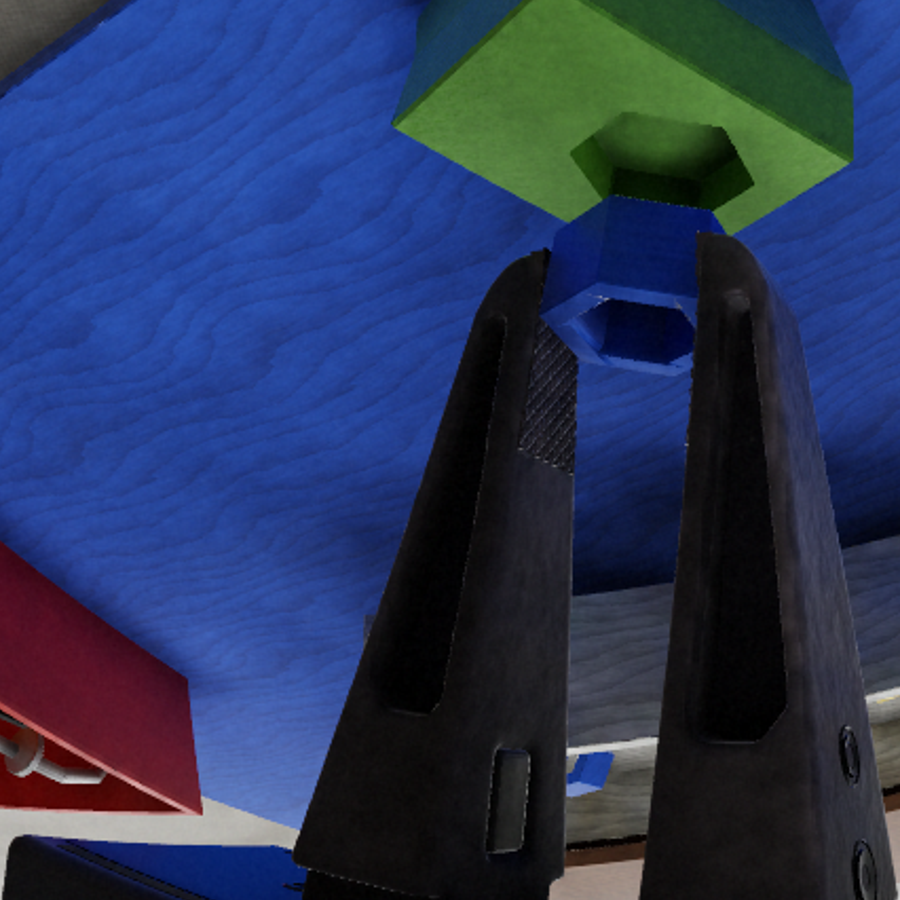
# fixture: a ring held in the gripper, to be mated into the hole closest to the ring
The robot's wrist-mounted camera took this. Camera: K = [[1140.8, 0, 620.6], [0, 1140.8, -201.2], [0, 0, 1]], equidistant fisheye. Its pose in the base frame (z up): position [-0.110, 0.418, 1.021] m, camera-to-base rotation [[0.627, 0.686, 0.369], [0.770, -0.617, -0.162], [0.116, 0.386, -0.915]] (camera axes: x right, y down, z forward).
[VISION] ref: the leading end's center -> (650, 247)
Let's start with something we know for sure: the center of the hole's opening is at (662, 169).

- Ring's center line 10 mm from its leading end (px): (640, 318)
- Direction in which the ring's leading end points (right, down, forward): [0.13, -0.56, 0.82]
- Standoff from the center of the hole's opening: 16.8 mm
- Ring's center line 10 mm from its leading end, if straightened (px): (639, 318)
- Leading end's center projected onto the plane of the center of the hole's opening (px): (665, 139)
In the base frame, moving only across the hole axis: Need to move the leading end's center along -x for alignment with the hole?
No
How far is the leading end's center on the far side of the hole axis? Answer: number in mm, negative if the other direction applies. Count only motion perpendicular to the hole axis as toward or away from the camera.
-6.5
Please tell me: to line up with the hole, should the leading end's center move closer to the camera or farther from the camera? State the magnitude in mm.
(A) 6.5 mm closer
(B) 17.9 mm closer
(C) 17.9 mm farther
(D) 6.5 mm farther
D
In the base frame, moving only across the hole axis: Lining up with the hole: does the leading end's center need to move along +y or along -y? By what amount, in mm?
-y, 4.1 mm
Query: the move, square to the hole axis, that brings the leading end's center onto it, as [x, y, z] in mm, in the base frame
[4.9, -4.1, -1.4]
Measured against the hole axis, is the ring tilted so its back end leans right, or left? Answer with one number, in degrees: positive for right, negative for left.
0
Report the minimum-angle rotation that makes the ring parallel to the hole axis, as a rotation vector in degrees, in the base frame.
[0, 0, 0]
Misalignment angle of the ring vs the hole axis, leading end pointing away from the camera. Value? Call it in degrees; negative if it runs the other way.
0
